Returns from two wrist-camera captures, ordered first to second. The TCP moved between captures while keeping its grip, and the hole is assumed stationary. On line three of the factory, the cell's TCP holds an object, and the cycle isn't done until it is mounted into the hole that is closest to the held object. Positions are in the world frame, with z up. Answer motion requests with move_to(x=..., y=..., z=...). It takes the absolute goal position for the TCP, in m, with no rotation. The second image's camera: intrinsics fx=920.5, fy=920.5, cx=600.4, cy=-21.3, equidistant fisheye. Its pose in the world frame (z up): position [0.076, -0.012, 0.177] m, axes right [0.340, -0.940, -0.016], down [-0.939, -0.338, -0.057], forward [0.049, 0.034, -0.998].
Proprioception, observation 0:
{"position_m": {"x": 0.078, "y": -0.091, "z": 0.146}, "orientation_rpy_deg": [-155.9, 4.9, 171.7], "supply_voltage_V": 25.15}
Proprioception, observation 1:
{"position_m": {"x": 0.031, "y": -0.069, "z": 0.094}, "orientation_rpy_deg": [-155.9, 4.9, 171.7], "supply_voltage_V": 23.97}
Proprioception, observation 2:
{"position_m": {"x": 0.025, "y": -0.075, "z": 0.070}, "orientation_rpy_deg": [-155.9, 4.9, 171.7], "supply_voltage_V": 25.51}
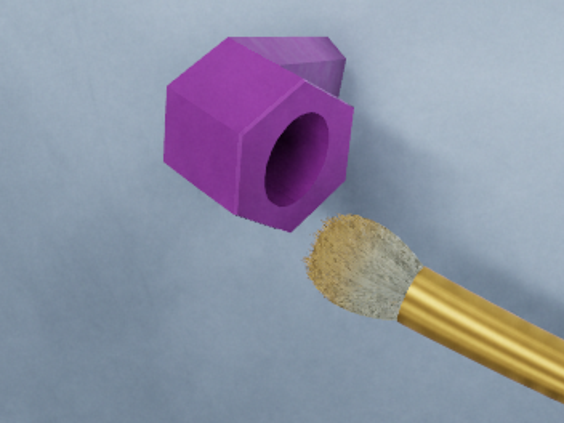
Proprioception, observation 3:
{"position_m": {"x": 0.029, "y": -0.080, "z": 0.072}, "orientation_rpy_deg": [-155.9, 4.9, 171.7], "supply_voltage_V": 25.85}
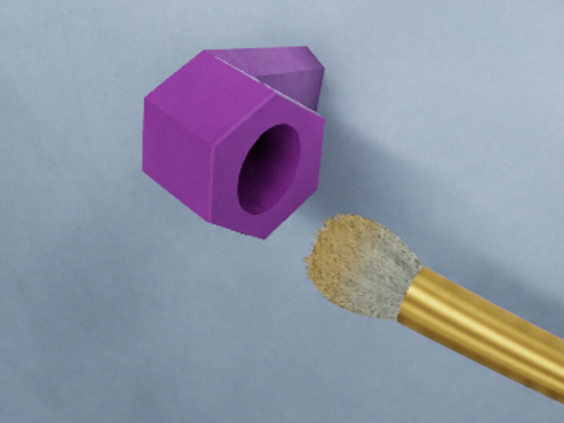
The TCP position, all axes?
{"x": 0.029, "y": -0.080, "z": 0.072}
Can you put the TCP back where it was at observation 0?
move_to(x=0.078, y=-0.091, z=0.146)
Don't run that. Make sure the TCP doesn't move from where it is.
move_to(x=0.029, y=-0.080, z=0.072)
